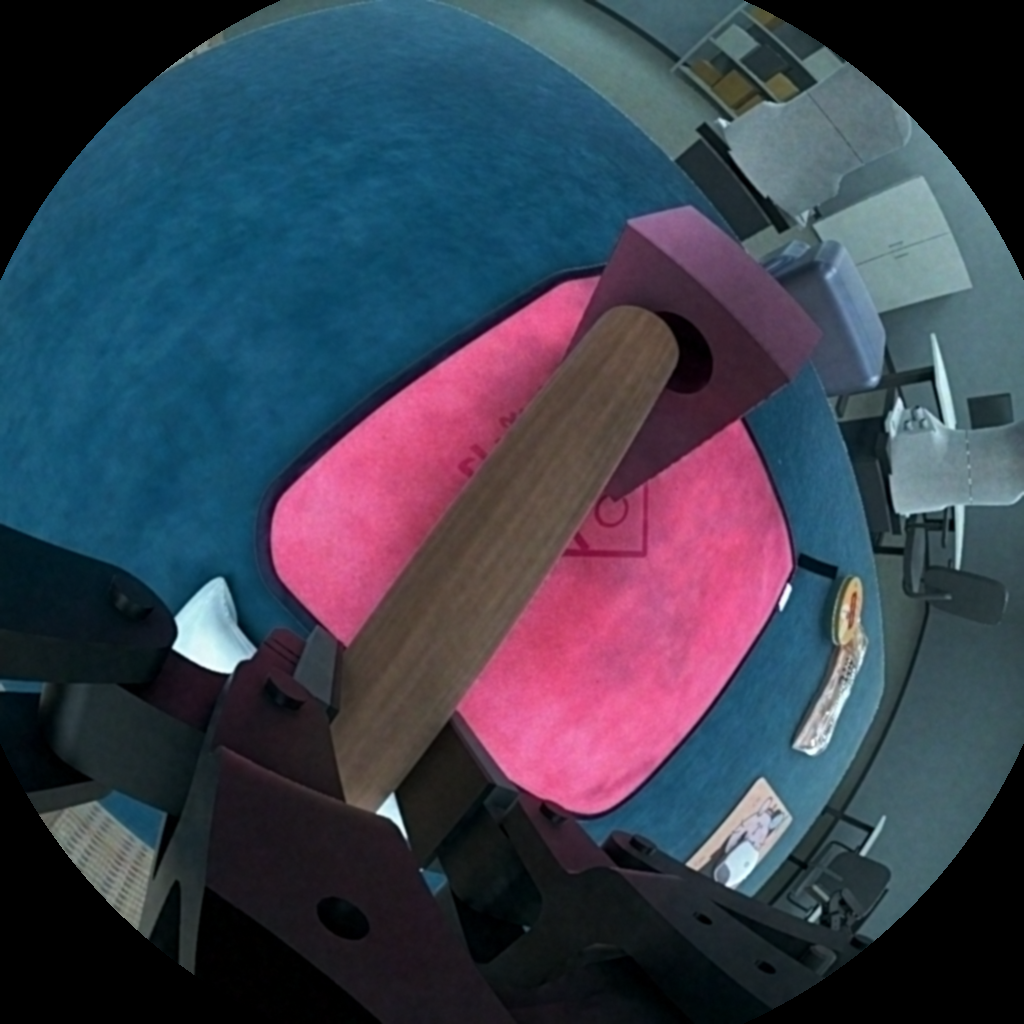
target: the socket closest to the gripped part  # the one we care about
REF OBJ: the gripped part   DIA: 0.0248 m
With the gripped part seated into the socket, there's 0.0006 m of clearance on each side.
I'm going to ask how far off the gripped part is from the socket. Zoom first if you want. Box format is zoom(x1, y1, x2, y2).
zoom(380, 210, 800, 630)
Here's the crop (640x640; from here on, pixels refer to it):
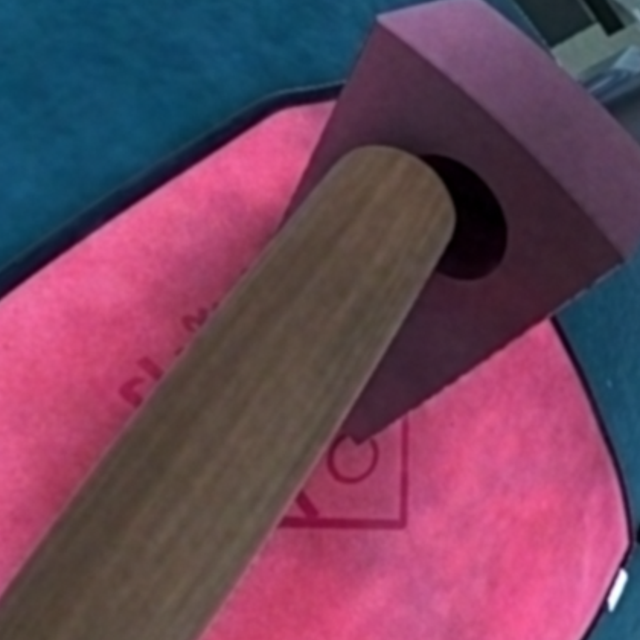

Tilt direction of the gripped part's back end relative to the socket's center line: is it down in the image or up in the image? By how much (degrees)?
down, 14°

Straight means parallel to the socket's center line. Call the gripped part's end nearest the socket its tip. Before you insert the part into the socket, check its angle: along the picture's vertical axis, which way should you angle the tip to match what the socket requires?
Down

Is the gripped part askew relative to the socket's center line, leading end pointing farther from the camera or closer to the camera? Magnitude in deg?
farther, 2°

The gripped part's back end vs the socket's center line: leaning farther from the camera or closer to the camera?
closer

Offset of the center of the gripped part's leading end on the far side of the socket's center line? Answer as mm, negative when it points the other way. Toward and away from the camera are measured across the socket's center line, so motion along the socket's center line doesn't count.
4.1

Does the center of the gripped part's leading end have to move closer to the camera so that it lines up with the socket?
yes

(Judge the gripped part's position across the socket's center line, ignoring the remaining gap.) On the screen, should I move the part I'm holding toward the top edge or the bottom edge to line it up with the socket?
bottom

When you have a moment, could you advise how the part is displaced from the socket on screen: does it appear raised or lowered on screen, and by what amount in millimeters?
Raised, 8.7 mm

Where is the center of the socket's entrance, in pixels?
(445, 219)

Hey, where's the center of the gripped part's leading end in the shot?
(396, 196)

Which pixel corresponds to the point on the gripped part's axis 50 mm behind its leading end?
(258, 394)

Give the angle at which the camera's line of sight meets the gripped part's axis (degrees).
43°

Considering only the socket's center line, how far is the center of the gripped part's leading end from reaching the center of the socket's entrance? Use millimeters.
3.2 mm

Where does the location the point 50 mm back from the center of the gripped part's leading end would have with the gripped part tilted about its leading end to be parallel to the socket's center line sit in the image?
(195, 335)

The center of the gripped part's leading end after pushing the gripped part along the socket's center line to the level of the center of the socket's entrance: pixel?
(405, 190)

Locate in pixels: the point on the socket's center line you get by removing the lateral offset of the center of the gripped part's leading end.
(437, 225)
